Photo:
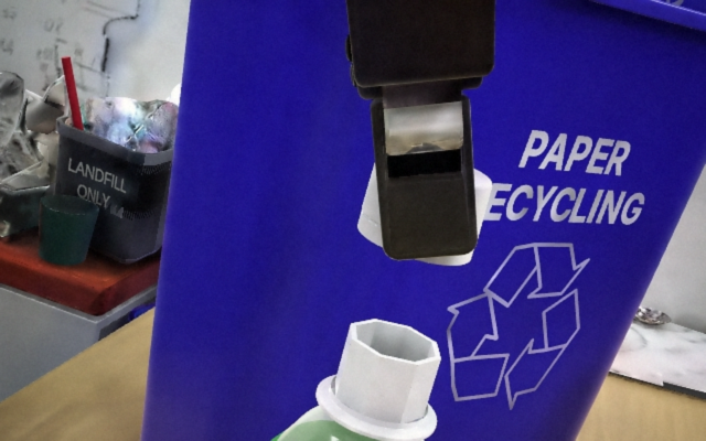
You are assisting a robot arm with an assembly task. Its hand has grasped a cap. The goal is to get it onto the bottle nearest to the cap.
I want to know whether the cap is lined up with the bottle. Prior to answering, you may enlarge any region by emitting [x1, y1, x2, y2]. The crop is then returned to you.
[290, 180, 510, 400]
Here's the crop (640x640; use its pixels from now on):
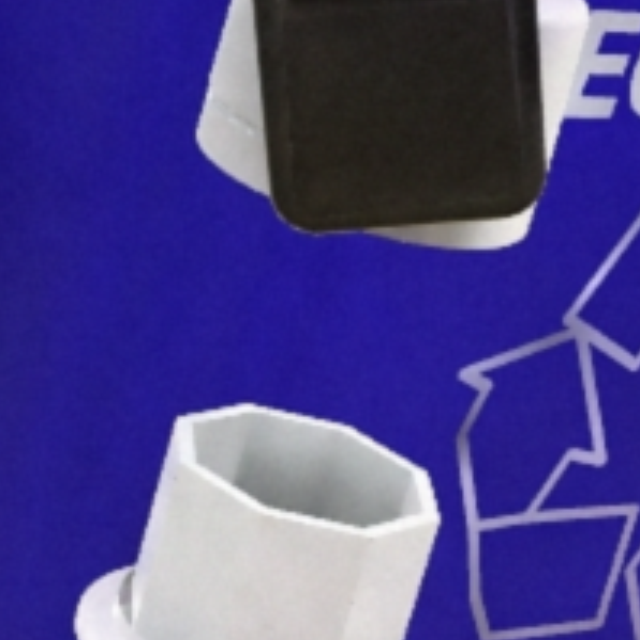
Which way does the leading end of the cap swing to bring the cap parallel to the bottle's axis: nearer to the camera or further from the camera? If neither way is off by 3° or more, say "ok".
ok
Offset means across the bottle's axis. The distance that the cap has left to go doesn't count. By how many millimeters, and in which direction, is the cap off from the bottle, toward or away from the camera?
6 mm away from the camera
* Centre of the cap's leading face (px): (360, 182)
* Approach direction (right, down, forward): [-0.25, 0.93, 0.28]
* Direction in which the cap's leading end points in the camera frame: [-0.25, 0.93, 0.27]
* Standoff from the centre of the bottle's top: 25 mm
